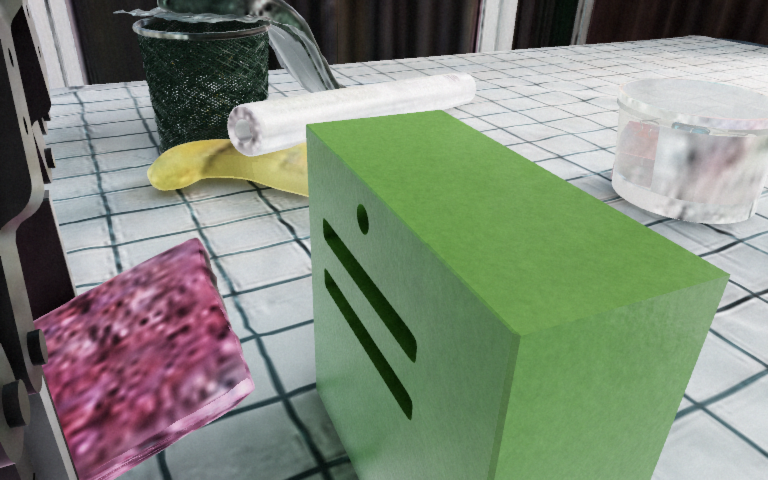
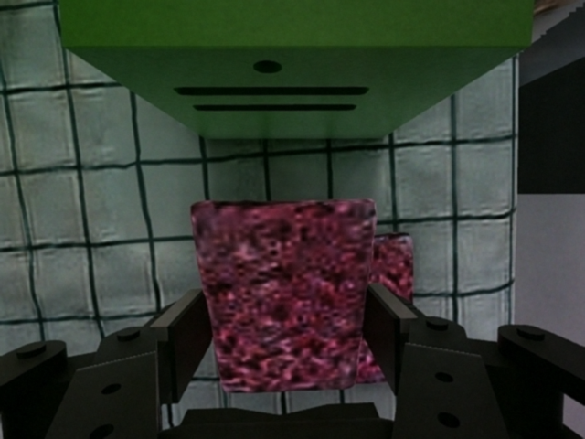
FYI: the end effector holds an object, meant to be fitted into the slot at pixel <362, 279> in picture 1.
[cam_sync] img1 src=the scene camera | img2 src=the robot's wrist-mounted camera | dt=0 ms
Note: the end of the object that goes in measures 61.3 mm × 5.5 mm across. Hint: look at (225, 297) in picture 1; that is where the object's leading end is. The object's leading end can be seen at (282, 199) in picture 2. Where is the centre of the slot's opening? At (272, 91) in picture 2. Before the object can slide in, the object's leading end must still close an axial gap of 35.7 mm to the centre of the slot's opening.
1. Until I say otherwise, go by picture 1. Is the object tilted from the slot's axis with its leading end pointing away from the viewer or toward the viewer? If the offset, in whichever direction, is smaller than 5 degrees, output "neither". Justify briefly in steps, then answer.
If it were straight, the object would be seen about 85° from end-on
It's seen about 96° from end-on
Its back end leans 96 - 85 = 11° away from the viewer, so its leading end points toward the viewer
=> Toward
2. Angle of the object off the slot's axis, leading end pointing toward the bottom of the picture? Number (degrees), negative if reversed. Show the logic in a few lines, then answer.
Leading end at (225, 297)
30 mm back along its center line: (102, 365)
If it were straight, that would be at (81, 328)
The difference has a component of 41.4 px toward the bottom of the picture
At about 4.61 px/mm, that's 41.4 / 4.61 = 9.0 mm
Its back end leans asin(9.0 / 30) = 17° that way, so its leading end points toward the top of the picture
=> -17
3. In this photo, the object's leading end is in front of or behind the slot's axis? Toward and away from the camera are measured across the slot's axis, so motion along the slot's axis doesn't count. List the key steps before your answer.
Picture 1: leading end at (225, 297), slot at (362, 279)
Picture 2: leading end at (282, 199), slot at (272, 91)
Let g be the gap along the axis, d the offset away from picture 1's camera, and s the offset downward in picture 1
s ≈ -2.8 mm
In picture 1 it looks 31.9 mm out along the axis: 0.95 g + 0.32 d = 31.9
In picture 2 it looks 3.0 mm across the axis (right is positive): -0.78 d + 0.63 s = 3.0
Solving: g = 35.6 mm, d = -6.1 mm
=> In front
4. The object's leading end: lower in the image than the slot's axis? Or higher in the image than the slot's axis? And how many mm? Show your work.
Leading end at (225, 297), slot at (362, 279)
Gap along the axis ≈ 35.7 mm
Pushed straight in, it lands at (367, 267)
Its miss has a component of 10.8 px toward the top of the picture
Scale that way ≈ 3.85 px/mm
Offset = 10.8 / 3.85 = 2.8 mm
=> 2.8 mm higher
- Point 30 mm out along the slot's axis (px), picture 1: (248, 304)
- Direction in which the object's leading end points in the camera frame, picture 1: [0.86, -0.48, 0.18]
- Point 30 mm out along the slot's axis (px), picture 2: (272, 182)
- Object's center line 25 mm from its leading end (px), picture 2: (284, 264)
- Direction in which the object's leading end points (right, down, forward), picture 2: [-0.01, -0.90, -0.44]
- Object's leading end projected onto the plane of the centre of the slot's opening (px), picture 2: (281, 84)
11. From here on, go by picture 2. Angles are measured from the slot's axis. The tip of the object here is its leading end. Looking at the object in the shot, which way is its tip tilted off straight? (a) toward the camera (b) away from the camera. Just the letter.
a
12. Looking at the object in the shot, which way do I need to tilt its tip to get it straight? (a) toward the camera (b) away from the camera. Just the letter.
b
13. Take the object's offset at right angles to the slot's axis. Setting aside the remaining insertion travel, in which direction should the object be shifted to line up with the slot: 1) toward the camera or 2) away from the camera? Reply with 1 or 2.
2
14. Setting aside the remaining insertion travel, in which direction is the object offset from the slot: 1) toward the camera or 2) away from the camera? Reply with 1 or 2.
1
